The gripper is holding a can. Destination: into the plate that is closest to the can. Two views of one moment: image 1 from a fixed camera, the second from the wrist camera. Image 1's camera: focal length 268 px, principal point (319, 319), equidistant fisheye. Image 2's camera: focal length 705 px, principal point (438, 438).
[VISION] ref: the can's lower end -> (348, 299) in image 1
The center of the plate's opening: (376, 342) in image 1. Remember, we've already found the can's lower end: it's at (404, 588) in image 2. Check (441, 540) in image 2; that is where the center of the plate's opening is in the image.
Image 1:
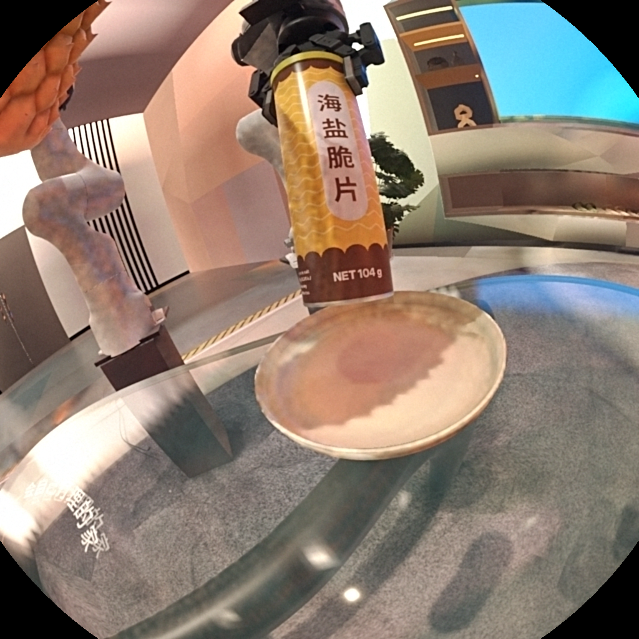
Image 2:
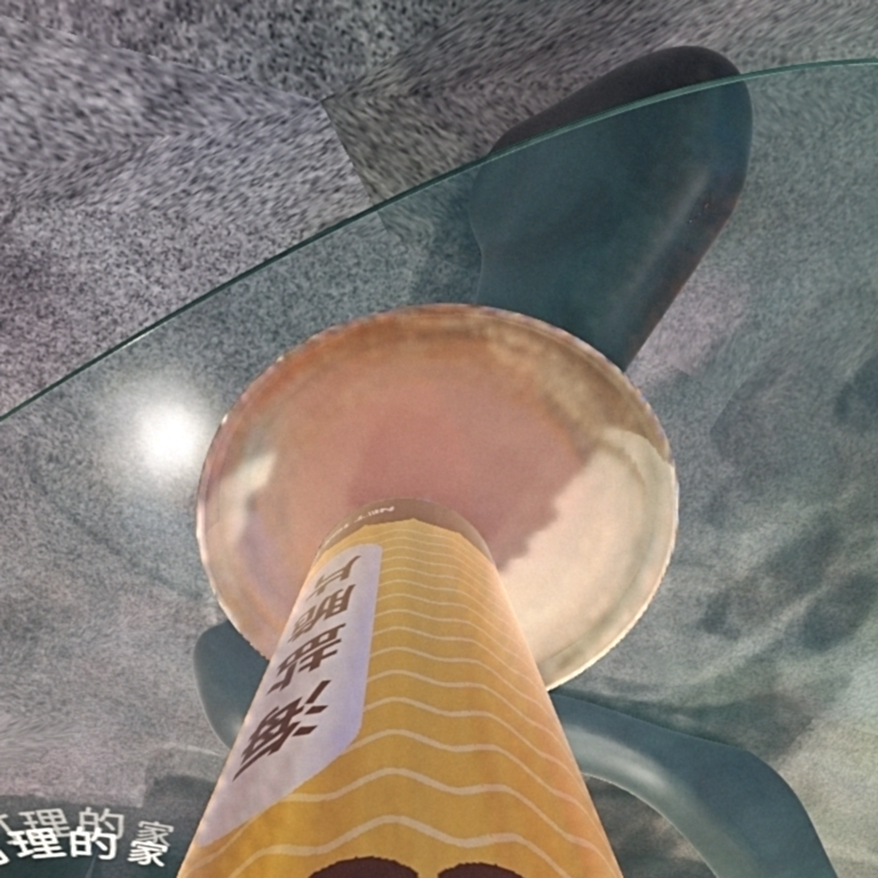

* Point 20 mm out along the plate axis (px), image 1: (371, 320)
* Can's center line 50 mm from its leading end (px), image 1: (339, 232)
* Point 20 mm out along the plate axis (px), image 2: (443, 569)
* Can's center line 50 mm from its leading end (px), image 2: (403, 647)
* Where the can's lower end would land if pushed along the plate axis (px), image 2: (404, 532)
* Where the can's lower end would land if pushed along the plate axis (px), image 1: (358, 340)

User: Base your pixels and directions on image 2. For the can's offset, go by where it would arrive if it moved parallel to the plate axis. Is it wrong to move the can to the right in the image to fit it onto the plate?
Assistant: No

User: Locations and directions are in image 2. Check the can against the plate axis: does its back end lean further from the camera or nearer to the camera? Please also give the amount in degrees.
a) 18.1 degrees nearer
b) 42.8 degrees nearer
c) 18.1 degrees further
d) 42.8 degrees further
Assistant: a

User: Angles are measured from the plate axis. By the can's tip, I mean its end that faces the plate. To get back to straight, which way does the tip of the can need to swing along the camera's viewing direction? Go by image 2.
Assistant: Toward the camera

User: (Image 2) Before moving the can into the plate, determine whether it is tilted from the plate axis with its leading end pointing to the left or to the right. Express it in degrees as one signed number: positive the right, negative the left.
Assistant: -0.7

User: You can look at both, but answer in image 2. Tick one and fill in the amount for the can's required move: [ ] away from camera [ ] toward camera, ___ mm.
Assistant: Away from camera, 4.5 mm

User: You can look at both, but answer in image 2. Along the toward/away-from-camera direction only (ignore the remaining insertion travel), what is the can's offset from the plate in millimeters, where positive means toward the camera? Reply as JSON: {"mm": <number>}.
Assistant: {"mm": 4.5}
